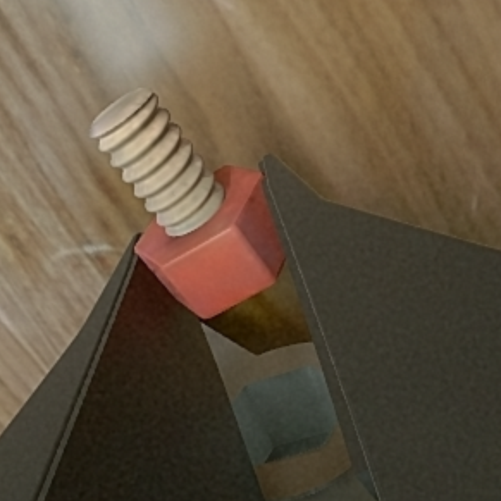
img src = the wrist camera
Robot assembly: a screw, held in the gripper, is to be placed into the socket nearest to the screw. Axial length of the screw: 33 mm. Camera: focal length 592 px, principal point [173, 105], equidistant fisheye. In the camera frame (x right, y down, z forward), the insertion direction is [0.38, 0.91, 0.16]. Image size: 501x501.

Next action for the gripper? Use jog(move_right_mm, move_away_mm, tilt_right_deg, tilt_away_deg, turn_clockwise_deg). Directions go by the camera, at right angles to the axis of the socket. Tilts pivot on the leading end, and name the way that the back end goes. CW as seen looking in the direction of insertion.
jog(-3.1, -2.7, 13, 4, 0)

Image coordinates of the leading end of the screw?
[237, 264]

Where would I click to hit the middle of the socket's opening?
[281, 413]

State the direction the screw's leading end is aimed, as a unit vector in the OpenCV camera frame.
[0.57, 0.79, 0.24]

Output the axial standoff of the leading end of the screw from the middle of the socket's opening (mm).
31.6

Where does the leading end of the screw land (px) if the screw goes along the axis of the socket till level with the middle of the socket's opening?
[293, 398]

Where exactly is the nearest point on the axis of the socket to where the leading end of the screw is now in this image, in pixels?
[222, 278]

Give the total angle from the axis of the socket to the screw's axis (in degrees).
14
